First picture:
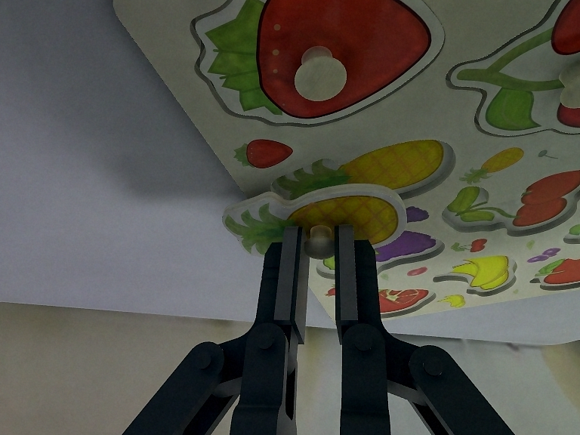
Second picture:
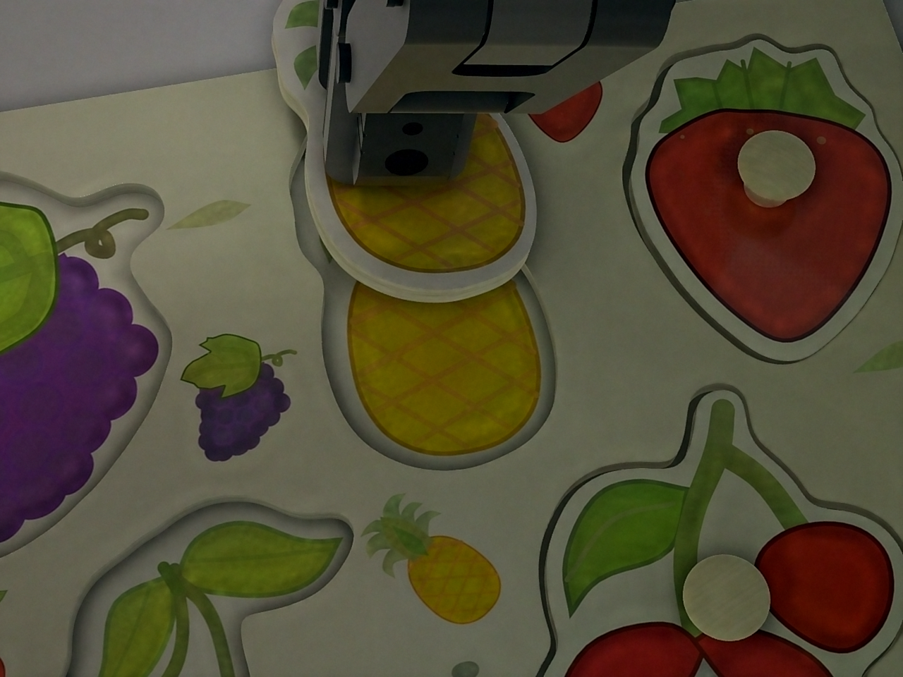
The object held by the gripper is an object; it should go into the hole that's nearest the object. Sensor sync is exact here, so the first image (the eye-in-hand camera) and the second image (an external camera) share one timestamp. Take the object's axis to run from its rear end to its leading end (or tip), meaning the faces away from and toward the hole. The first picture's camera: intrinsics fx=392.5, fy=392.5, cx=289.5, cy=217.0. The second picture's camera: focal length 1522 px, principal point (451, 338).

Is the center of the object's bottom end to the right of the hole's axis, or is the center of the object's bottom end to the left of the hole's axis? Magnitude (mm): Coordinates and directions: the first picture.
20.7 mm left

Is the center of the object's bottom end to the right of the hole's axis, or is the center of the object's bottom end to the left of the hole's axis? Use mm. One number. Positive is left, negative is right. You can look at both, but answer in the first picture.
20.7

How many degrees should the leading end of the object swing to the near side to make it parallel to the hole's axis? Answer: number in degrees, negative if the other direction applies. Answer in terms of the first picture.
8.2

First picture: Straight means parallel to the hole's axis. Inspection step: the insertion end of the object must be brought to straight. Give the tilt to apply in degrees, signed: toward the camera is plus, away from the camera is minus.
8.2°

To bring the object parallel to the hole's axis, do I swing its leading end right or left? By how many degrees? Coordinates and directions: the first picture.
7.0° left

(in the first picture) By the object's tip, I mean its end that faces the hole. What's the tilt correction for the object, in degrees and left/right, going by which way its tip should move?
7.0° left

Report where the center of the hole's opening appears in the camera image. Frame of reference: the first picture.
(362, 183)

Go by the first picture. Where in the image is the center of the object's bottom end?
(314, 219)

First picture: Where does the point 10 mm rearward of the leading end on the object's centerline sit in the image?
(313, 241)

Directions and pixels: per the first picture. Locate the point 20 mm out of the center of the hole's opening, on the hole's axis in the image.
(372, 227)

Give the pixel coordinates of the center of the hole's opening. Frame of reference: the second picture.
(422, 276)

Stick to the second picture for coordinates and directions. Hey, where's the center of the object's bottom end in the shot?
(407, 131)

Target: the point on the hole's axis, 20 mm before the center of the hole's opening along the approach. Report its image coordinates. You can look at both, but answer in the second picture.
(424, 220)

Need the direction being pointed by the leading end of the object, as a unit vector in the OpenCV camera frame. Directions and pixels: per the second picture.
[-0.16, 0.52, 0.84]

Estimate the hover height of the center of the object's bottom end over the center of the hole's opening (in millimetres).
12.7

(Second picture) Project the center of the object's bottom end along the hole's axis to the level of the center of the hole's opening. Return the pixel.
(406, 170)

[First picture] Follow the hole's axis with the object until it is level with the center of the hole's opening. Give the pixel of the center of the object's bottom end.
(310, 192)
